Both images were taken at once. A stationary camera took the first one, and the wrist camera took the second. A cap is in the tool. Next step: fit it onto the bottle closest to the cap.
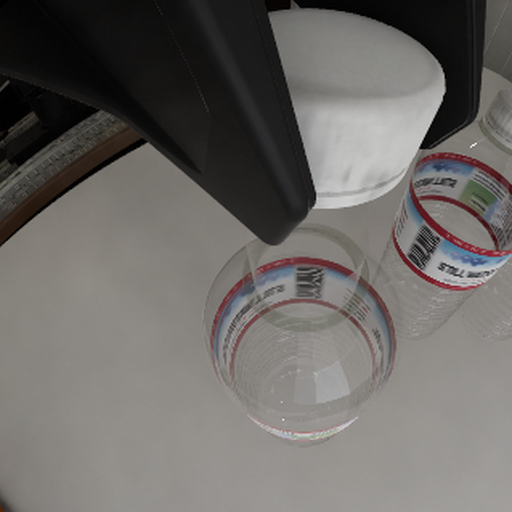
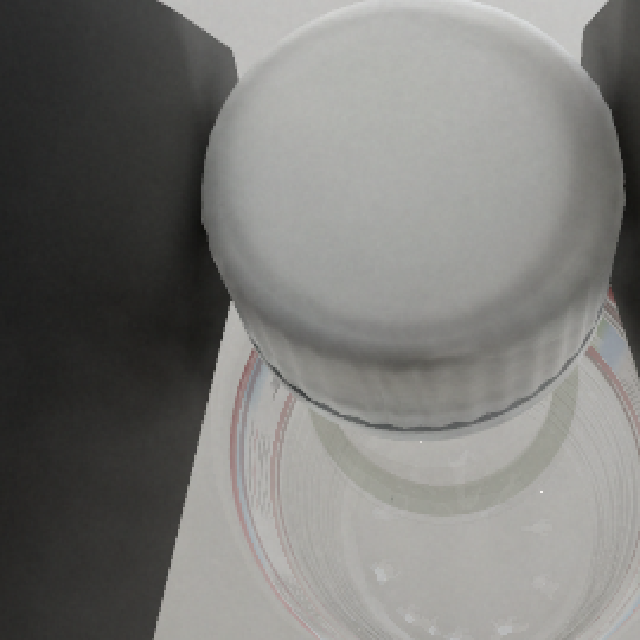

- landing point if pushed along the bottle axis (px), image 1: (306, 270)
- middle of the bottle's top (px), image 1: (305, 270)
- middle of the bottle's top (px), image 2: (437, 368)
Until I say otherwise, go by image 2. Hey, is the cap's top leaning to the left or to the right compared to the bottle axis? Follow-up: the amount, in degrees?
0°
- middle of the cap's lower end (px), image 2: (417, 252)
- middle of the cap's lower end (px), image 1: (314, 132)
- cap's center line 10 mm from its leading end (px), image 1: (324, 76)
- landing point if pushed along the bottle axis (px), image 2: (435, 367)
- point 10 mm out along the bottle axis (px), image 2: (434, 345)
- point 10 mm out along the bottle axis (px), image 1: (306, 245)
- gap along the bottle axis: 38.4 mm
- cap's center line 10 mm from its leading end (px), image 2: (411, 190)
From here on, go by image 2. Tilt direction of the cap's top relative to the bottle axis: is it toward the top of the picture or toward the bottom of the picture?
up
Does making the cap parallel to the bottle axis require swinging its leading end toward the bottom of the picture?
no
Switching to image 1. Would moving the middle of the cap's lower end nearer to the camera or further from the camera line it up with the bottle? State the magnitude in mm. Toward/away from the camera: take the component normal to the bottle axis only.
nearer, 0.1 mm
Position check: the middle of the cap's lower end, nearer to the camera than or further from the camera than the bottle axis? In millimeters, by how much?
further, 0.1 mm
